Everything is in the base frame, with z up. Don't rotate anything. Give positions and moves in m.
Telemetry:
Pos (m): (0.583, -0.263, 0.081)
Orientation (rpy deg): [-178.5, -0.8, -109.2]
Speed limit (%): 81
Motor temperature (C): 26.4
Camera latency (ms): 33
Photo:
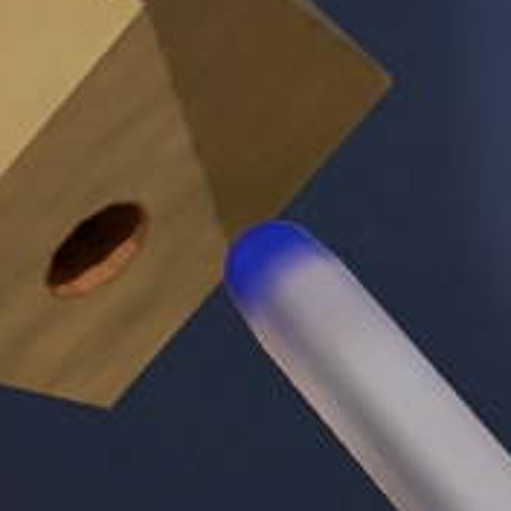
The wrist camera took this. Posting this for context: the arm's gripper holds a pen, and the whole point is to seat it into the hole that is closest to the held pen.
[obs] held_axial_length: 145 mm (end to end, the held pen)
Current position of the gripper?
(0.583, -0.263, 0.081)
